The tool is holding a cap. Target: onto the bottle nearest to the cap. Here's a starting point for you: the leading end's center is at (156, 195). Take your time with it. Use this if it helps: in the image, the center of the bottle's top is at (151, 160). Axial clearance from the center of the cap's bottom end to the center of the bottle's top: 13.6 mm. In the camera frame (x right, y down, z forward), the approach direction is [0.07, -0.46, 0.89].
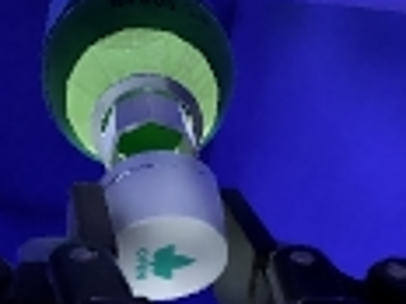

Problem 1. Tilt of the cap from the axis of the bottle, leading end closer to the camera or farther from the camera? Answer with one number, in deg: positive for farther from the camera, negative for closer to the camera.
-15
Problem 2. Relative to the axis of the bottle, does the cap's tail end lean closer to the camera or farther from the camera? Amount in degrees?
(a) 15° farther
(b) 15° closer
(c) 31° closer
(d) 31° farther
a
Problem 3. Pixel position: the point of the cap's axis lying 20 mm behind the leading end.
(164, 260)
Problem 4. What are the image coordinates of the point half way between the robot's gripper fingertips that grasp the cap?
(152, 221)
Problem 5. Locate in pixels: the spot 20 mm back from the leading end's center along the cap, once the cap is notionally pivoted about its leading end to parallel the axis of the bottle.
(162, 243)
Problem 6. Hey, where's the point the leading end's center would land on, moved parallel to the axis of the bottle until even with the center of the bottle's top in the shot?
(152, 168)
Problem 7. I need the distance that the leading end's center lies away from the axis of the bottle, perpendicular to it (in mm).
2.3 mm
